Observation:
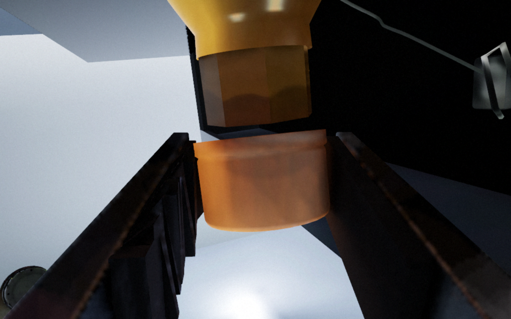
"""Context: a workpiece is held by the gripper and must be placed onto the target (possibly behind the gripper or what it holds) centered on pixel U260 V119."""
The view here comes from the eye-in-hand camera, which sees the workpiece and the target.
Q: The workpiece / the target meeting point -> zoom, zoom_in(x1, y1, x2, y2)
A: zoom_in(120, 70, 330, 280)
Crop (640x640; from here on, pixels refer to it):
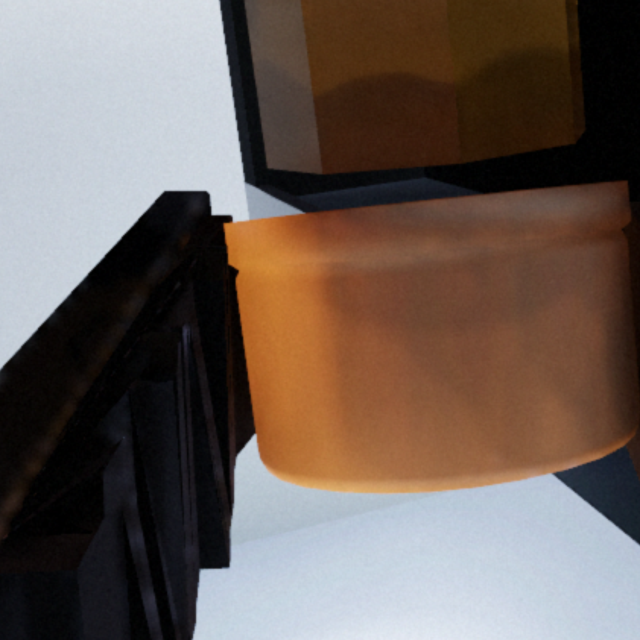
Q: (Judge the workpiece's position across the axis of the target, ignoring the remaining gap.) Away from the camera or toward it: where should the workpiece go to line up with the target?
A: Away from it
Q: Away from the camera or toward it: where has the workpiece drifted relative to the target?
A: Toward it
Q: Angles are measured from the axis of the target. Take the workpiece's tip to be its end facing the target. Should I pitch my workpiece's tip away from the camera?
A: No.
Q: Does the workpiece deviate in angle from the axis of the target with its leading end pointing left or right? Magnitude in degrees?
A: 0 degrees
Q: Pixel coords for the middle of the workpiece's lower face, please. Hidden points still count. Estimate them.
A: (424, 202)
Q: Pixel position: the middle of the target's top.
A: (428, 150)
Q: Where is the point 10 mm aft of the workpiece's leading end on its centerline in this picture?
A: (438, 329)
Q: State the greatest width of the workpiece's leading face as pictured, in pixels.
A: 405
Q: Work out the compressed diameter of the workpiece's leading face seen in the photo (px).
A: 8
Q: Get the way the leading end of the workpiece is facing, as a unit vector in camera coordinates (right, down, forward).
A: [-0.11, -0.99, -0.06]
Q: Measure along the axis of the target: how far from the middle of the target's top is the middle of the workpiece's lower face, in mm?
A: 3.8 mm
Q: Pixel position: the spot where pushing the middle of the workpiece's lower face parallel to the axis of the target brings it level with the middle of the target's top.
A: (419, 154)
